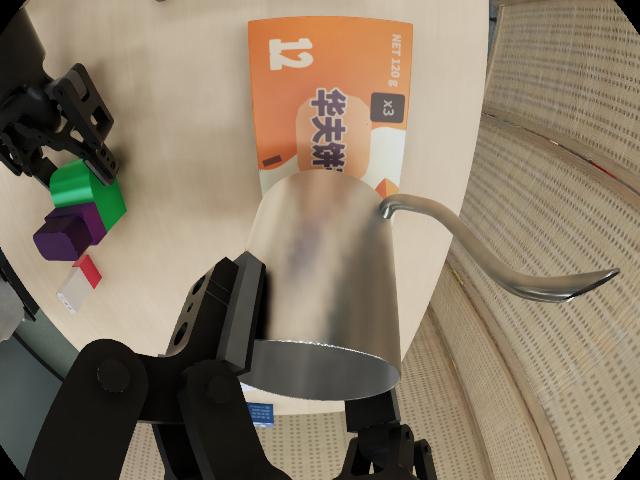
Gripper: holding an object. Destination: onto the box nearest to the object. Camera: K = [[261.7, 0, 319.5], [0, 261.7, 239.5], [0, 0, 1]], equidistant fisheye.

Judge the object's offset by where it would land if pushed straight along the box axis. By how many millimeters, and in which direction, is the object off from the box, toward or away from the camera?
2 mm toward the camera

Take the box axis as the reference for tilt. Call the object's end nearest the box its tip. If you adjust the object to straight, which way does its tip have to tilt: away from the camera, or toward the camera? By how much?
Away from the camera, 5 degrees

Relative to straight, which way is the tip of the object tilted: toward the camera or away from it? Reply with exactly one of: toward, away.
toward

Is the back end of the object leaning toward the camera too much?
No

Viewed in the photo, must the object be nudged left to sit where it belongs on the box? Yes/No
No

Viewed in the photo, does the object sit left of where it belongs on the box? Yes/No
Yes

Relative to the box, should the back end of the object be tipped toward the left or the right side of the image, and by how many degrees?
Toward the right side, 10 degrees

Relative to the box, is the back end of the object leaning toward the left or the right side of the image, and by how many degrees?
Toward the left side, 10 degrees

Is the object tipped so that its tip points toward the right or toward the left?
Its tip points toward the right.
